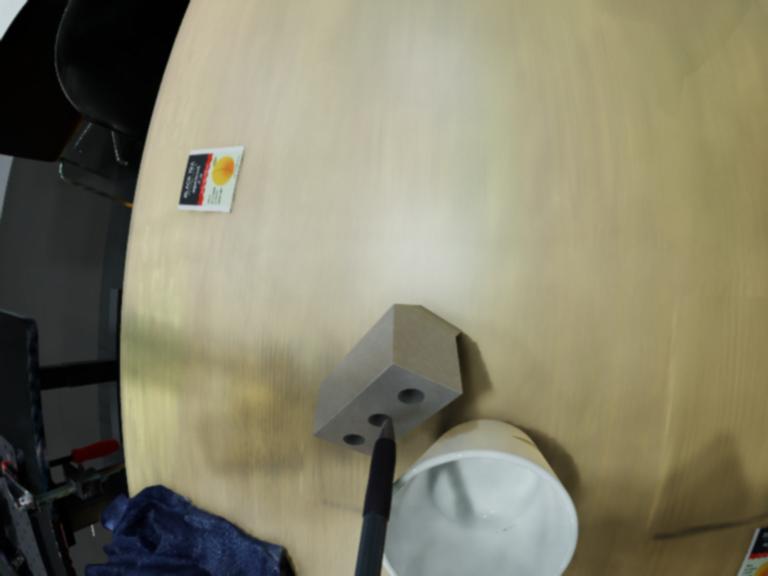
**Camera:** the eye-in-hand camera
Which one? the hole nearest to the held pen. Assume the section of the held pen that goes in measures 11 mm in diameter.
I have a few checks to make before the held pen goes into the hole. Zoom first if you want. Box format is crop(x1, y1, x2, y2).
crop(330, 400, 440, 510)
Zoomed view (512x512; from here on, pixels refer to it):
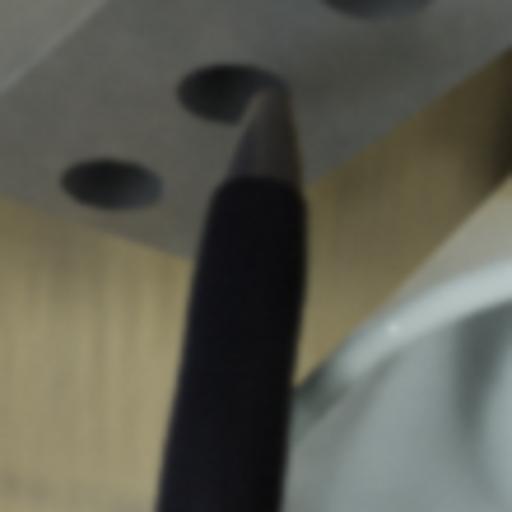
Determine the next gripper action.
Tilt the held pen's back end 5 deg right and 8 deg away from the camera, pivoting on its leading end. Shift the held pen 0.41 cm left and 0.14 cm away from the camera. Then guide it straight in.
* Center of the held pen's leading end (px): (273, 100)
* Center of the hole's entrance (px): (234, 95)
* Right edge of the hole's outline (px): (291, 97)
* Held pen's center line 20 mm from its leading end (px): (252, 253)
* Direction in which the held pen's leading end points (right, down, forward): [0.11, -0.51, 0.86]
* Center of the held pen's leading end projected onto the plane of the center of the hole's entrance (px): (273, 90)
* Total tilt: 9 deg
